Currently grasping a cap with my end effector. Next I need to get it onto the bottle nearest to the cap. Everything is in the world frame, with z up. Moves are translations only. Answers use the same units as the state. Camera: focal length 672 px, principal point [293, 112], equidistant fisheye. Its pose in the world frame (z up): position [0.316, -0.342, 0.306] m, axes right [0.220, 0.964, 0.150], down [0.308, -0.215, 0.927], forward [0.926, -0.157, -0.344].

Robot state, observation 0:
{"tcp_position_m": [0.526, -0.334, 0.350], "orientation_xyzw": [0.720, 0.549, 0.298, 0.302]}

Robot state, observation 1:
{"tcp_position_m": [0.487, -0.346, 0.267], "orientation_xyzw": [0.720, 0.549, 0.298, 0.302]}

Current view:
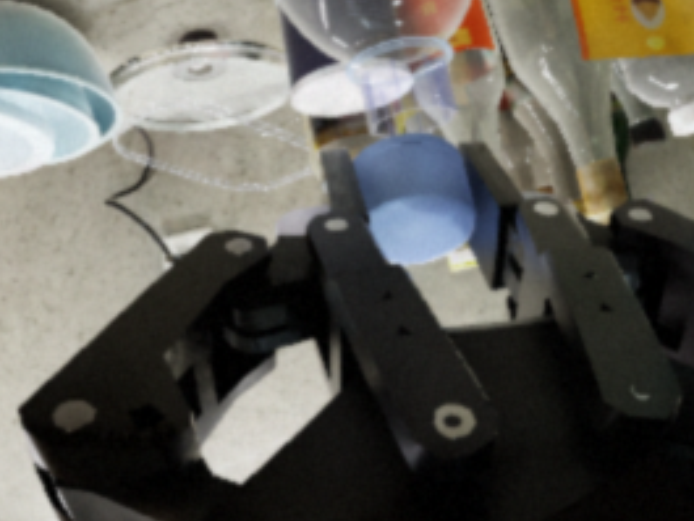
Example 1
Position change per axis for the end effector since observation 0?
[-0.039, -0.012, -0.083]

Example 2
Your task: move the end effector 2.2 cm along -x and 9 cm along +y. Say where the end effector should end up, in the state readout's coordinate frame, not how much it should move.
[0.465, -0.256, 0.267]

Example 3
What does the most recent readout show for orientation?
[0.720, 0.549, 0.298, 0.302]
